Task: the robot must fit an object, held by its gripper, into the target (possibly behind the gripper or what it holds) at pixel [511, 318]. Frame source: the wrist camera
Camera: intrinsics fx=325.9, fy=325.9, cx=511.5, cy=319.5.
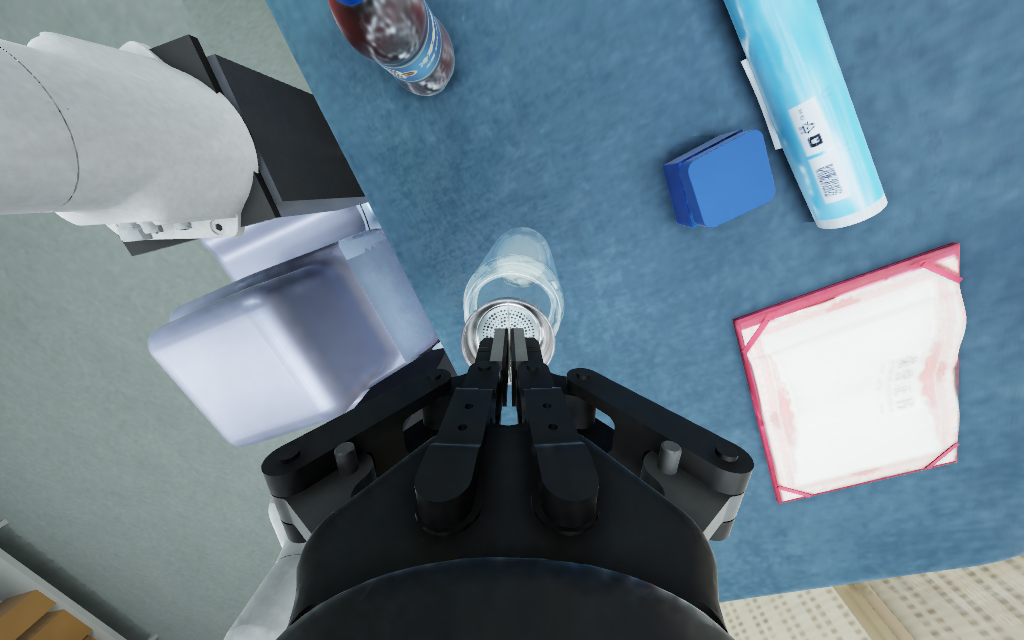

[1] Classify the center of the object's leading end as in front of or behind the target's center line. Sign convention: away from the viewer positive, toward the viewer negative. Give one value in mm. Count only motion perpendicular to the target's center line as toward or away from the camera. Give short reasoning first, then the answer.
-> Leading end at (508, 333), target at (511, 318)
Gap along the axis ≈ 9.8 mm
Pushed straight in, it lands at (509, 327)
Its miss has a component of 9.2 px away from the viewer
Scale that way ≈ 1.5 px/mm
Offset = 9.2 / 1.5 = 6.1 mm
Answer: +6.1

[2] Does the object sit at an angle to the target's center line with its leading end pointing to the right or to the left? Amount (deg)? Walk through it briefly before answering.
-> Leading end at (508, 333)
10 mm back along its center line: (508, 340)
If it were straight, that would be at (507, 341)
The difference has a component of 1.0 px to the right
At about 1.79 px/mm, that's 1.0 / 1.79 = 0.6 mm
Its rear end leans asin(0.6 / 10) = 3° that way, so its leading end points to the left
Answer: 3° left

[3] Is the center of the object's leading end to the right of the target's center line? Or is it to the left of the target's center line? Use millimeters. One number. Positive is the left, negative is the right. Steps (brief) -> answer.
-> Leading end at (508, 333), target at (511, 318)
Gap along the axis ≈ 9.8 mm
Pushed straight in, it lands at (509, 327)
Its miss has a component of 0.3 px to the left
Scale that way ≈ 1.63 px/mm
Offset = 0.3 / 1.63 = 0.2 mm
Answer: +0.2
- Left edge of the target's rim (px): (469, 310)
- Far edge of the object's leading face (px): (502, 365)
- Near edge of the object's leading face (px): (514, 298)
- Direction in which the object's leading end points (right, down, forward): [0.00, -0.35, 0.94]
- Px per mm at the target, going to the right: 1.6
